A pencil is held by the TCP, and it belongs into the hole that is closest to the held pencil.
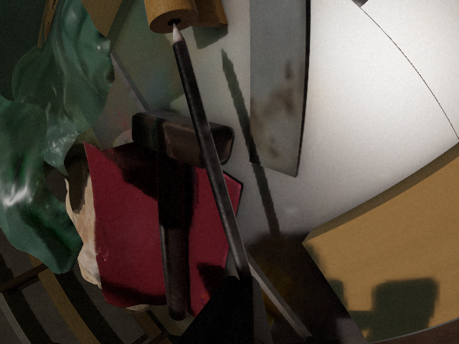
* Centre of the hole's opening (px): (173, 22)
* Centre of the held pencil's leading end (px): (174, 23)
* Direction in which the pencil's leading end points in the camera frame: [-0.27, -0.96, -0.12]
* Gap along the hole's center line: 5.9 mm
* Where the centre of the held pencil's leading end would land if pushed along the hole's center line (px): (171, 14)
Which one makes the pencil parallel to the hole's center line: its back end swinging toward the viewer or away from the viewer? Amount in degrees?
Away, 4 degrees
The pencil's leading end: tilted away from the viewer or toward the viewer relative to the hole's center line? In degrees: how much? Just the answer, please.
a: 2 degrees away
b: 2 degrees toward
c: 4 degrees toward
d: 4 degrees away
d
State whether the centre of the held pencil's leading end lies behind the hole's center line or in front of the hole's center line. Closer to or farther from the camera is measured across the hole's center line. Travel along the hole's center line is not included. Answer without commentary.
In front
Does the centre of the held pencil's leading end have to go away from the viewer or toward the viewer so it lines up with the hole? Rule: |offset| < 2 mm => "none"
Away
